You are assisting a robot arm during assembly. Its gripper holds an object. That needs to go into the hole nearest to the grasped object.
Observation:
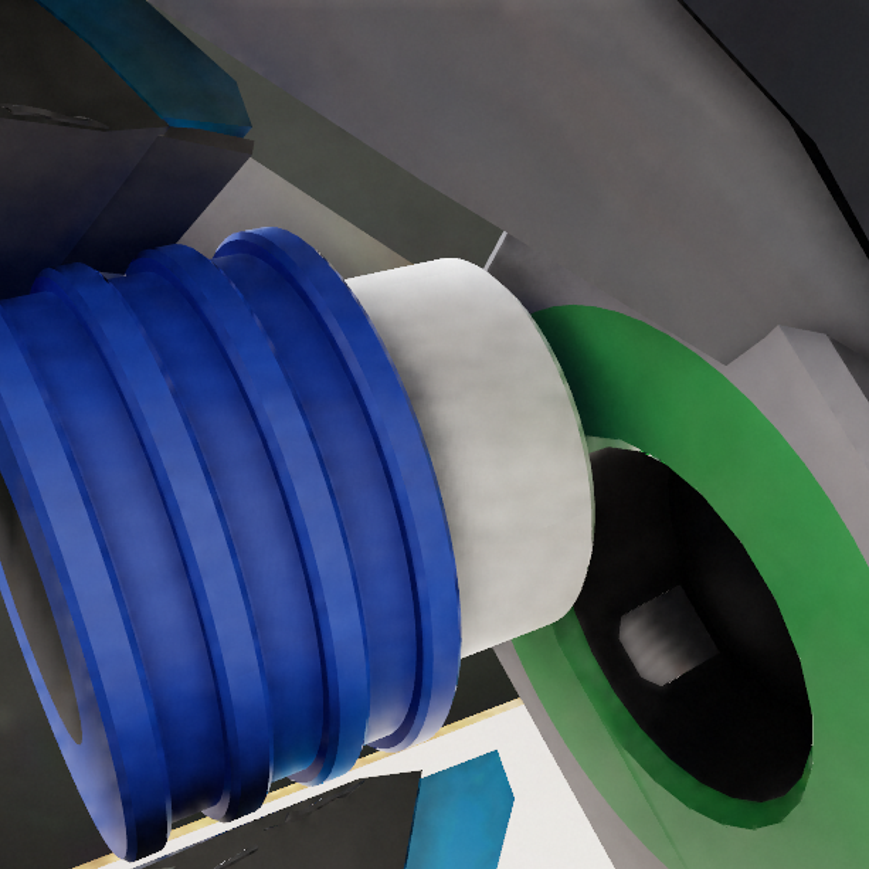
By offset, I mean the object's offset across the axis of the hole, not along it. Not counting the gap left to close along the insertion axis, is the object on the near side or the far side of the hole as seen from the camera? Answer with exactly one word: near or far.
far
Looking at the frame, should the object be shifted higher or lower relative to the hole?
Lower
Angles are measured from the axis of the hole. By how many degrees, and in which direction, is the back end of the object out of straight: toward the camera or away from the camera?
1.6°, toward the camera
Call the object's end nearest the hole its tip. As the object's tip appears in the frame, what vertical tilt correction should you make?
Tip tilted up
